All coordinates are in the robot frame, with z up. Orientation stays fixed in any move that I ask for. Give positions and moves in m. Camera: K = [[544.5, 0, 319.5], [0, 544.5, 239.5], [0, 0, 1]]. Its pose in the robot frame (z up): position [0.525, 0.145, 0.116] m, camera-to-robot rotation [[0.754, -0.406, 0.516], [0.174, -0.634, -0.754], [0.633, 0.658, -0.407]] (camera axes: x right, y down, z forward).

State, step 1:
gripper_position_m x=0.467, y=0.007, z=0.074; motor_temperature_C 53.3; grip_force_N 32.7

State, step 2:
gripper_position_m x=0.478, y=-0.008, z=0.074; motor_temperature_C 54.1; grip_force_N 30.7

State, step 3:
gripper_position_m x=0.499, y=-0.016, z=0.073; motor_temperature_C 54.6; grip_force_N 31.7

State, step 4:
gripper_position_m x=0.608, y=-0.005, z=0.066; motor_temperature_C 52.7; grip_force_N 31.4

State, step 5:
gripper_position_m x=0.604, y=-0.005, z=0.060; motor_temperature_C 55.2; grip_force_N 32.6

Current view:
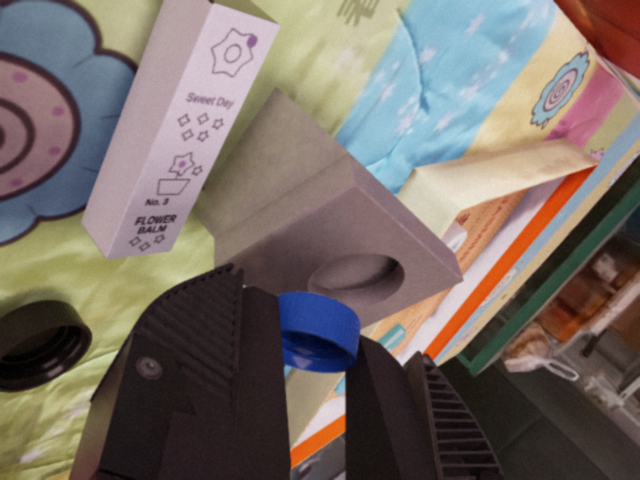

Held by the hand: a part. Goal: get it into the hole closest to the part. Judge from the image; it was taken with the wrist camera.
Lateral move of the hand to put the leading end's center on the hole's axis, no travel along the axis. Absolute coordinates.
x=0.617, y=-0.004, z=0.069
